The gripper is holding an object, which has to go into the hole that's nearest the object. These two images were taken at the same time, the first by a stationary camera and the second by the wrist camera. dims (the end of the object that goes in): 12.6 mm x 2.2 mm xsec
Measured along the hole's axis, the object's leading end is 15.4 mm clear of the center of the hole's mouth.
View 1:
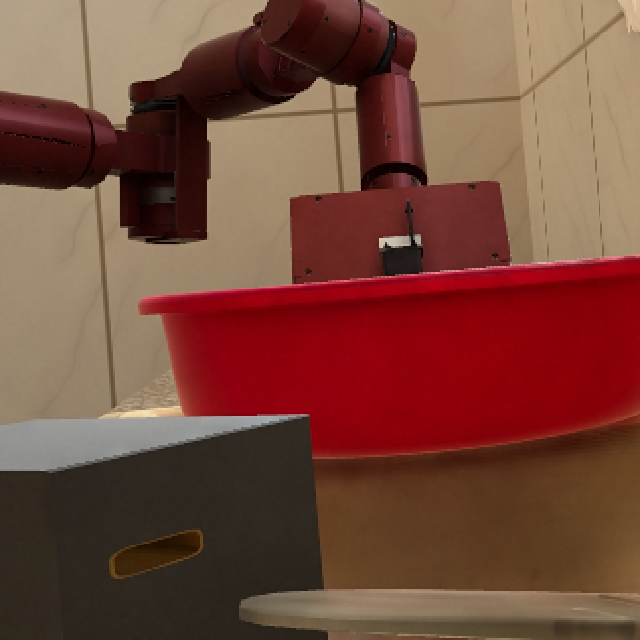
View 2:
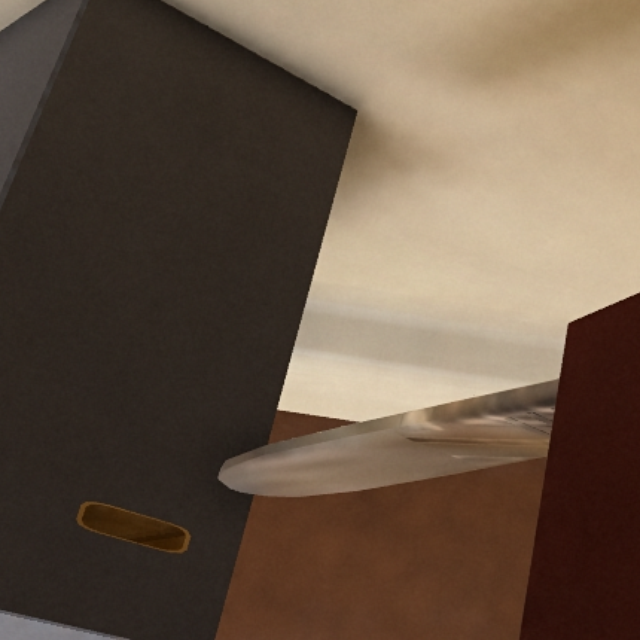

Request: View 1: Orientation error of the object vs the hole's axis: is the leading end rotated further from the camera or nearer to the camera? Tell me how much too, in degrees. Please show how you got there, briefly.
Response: Leading end at [244, 605]
30 mm back along its center line: [488, 613]
If it were straight, that would be at [479, 623]
The difference has a component of 8.4 px further from the camera
At about 5.61 px/mm, that's 8.4 / 5.61 = 1.5 mm
Its tail end leans asin(1.5 / 30) = 3° that way, so its leading end points nearer to the camera
Answer: 3° nearer
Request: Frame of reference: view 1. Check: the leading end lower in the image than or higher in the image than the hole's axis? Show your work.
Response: Leading end at [244, 605], hole at [158, 553]
Gap along the axis ≈ 15.4 mm
Pushed straight in, it lands at [143, 597]
Its miss has a component of 45.8 px toward the bottom of the picture
Scale that way ≈ 9.08 px/mm
Offset = 45.8 / 9.08 = 5.0 mm
Answer: Lower
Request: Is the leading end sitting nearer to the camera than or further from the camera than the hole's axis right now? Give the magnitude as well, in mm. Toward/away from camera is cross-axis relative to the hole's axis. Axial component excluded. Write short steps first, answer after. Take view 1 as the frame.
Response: View 1: leading end at [244, 605], hole at [158, 553]
View 2: leading end at [236, 483], hole at [135, 527]
Let g be the gap along the axis, d the offset away from view 1's camera, and s the offset downward in view 1
s ≈ 5.0 mm
In view 1 it looks 9.6 mm out along the axis: 0.7 g + 0.71 d - 0.02 s = 9.6
In view 2 it looks 11.0 mm out along the axis: 0.47 g - 0.69 d + 0.54 s = 11.0
Solving: g = 15.4 mm, d = -1.5 mm
Answer: 1.5 mm nearer
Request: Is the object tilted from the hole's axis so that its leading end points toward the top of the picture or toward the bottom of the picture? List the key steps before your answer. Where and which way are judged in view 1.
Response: Leading end at [244, 605]
30 mm back along its center line: [488, 613]
If it were straight, that would be at [479, 623]
The difference has a component of 9.8 px toward the top of the picture
At about 10.79 px/mm, that's 9.8 / 10.79 = 0.9 mm
Its tail end leans asin(0.9 / 30) = 2° that way, so its leading end points toward the bottom of the picture
Answer: Down
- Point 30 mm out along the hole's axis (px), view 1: [365, 563]
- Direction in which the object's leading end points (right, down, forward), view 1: [-0.87, 0.11, 0.49]
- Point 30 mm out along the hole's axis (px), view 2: [279, 504]
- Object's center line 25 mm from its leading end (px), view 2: [357, 459]
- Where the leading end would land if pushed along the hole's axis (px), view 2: [167, 496]
